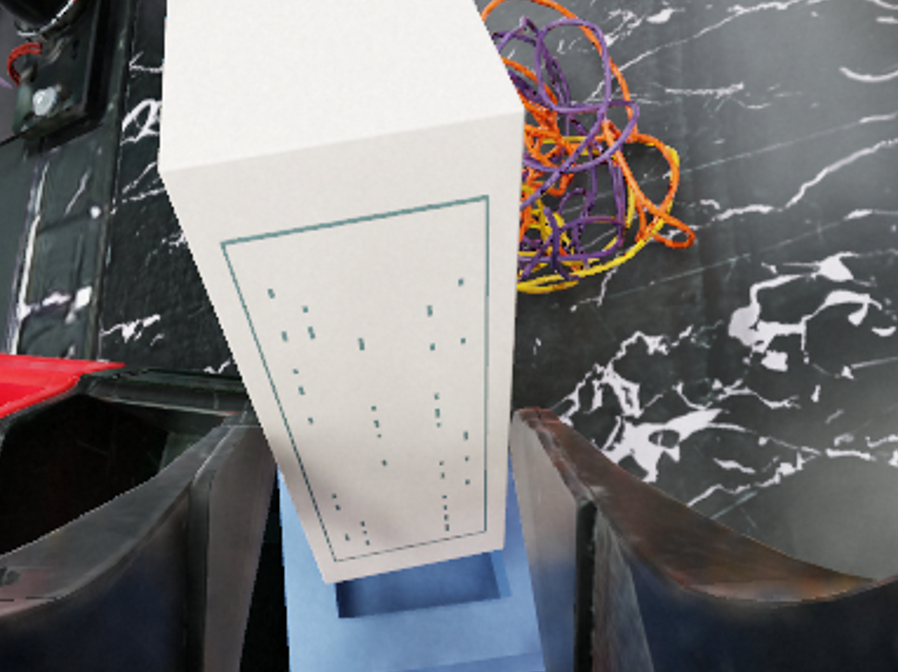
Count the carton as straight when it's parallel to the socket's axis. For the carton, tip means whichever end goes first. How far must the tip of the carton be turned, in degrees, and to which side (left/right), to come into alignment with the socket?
8.2 degrees, left
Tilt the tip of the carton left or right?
Left
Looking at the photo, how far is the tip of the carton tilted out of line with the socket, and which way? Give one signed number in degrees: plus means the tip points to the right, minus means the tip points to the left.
8.2°
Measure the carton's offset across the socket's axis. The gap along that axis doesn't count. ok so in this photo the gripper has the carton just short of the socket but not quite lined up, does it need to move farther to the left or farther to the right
farther to the right
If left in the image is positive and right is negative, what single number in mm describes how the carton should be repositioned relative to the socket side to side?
-5.0 mm
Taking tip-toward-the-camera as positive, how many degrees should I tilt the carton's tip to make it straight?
2.5 degrees
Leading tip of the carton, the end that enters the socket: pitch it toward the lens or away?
Toward the lens
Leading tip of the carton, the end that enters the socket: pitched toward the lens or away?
Away
